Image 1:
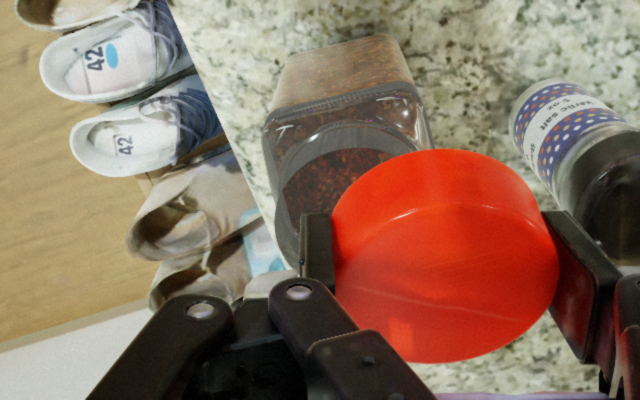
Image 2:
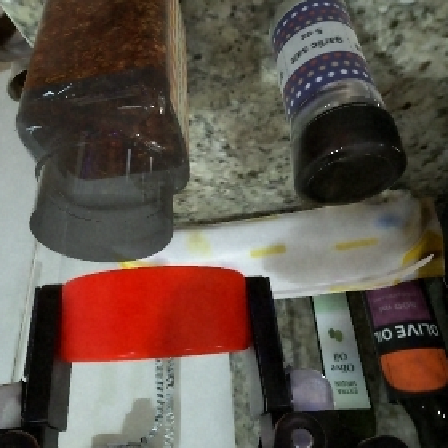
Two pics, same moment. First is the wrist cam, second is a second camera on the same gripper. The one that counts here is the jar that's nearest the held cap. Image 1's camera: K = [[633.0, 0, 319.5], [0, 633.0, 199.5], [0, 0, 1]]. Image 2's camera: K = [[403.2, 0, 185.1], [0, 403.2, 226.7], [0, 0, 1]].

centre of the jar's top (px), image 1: (356,225)
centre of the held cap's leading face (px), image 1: (430,234)
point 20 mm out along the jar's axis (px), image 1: (357,258)
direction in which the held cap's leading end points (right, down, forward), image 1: [-0.01, -0.62, 0.79]
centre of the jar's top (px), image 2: (103,233)
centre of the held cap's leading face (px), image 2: (155,282)
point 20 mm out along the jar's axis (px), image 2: (98,285)
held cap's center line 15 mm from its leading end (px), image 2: (156,331)
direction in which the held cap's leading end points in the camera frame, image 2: [-0.05, -0.96, 0.28]
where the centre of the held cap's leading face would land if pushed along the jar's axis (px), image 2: (156,220)
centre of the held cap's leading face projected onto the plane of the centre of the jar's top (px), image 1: (420,199)
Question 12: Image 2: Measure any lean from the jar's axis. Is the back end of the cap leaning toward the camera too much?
No
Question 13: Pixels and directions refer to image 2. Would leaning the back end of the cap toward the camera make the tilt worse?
No
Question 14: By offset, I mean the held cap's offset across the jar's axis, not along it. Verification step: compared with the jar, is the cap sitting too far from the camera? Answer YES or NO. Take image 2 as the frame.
NO
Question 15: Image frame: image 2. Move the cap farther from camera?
Yes
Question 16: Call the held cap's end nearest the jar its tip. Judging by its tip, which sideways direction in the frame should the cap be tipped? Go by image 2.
Right
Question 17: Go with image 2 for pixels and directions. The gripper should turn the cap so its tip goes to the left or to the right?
So the tip goes to the right.
